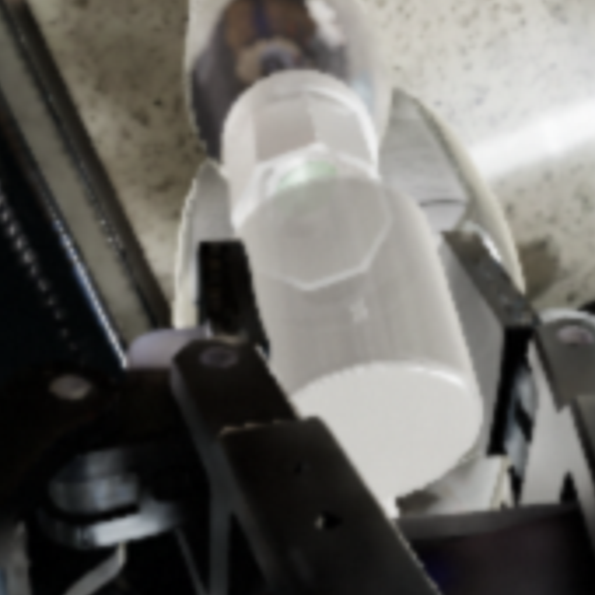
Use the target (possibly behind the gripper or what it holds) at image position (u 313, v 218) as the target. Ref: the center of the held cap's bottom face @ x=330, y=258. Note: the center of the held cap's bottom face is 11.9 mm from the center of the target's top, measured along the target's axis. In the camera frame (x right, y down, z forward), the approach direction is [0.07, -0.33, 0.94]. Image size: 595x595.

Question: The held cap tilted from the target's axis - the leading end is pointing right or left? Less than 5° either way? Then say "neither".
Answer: neither
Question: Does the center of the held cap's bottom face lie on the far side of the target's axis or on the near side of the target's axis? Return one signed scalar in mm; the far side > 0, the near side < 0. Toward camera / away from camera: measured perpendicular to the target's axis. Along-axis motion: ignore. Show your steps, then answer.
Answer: Leading end at x=330, y=258, target at x=313, y=218
Gap along the axis ≈ 11.9 mm
Pushed straight on, it lands at x=323, y=227
Its miss has a component of 10.7 px to the far side
Scale that way ≈ 4.86 px/mm
Offset = 10.7 / 4.86 = 2.2 mm
Answer: 2.2
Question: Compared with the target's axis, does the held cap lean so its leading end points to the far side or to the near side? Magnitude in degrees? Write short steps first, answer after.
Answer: If it were straight, the held cap would be seen about 29° from end-on
It's seen about 42° from end-on
Its tail end leans 42 - 29 = 13° to the far side, so its leading end points to the near side
Answer: Near side, 13°
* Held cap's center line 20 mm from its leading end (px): x=349, y=339
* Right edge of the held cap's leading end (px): x=430, y=235
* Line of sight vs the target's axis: 27°
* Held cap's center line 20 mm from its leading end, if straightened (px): x=342, y=319
